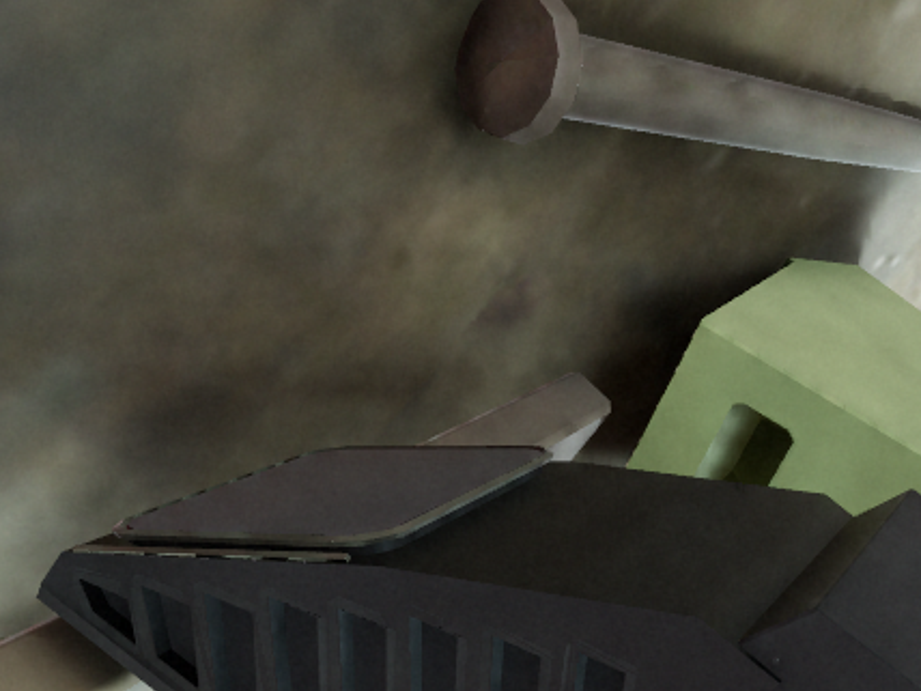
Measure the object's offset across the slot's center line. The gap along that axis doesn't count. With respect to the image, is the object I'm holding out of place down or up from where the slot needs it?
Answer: up
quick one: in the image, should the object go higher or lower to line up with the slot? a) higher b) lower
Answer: b
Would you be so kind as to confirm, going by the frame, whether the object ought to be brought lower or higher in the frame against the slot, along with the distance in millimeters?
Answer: Lower, 7.2 mm
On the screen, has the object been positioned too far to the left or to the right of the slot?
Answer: It has been positioned too far to the left.
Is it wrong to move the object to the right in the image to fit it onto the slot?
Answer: No
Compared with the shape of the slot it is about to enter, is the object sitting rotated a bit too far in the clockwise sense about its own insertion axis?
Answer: Yes
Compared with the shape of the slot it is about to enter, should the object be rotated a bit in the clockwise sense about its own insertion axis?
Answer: No
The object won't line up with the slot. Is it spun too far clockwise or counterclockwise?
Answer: It's spun 12° too far clockwise.
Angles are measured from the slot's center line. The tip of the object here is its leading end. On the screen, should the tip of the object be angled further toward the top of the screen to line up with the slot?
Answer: Yes
